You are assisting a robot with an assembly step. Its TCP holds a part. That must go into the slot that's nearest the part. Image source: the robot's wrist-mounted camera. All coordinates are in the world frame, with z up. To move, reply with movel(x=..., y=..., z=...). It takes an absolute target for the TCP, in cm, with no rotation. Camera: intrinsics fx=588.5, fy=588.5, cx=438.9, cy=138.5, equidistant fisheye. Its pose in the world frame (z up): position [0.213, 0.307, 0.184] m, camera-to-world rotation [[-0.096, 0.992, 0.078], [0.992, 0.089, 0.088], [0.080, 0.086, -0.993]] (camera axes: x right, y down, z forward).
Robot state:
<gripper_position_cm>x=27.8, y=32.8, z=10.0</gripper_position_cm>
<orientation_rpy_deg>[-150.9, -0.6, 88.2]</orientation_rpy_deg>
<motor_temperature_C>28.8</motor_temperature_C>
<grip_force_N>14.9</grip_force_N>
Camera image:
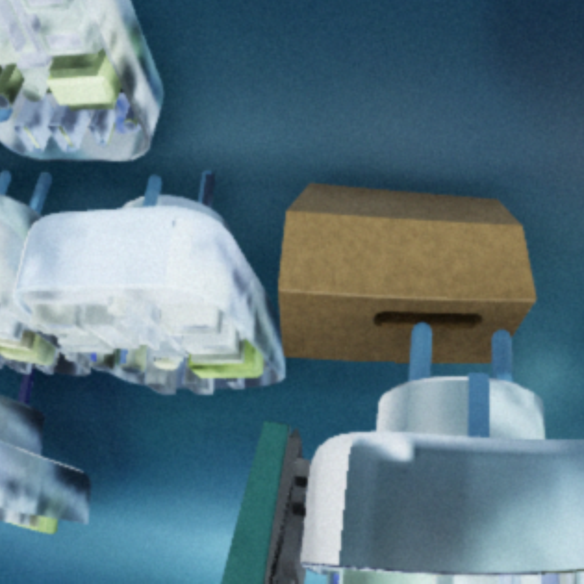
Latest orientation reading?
[-150.9, -0.6, 88.2]
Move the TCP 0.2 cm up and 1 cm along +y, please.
movel(x=27.8, y=33.8, z=10.2)
